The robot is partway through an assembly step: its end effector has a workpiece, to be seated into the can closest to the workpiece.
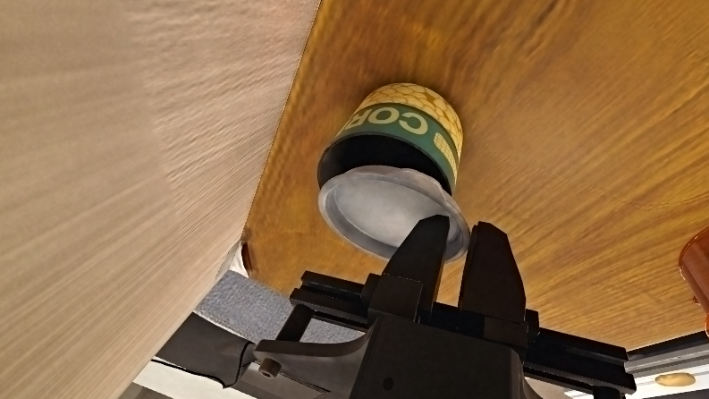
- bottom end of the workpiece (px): [396, 212]
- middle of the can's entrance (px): [382, 193]
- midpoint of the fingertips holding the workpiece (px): [459, 233]
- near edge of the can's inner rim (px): [401, 140]
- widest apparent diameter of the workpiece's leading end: 135 px
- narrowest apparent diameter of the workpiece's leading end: 74 px
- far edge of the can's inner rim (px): [368, 233]
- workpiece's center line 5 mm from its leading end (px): [393, 221]
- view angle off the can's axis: 44.0°
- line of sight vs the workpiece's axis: 57.3°
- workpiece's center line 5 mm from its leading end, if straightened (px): [394, 220]
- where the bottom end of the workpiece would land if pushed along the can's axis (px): [401, 199]
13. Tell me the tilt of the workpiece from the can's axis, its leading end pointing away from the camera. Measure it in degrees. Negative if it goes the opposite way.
-10.9
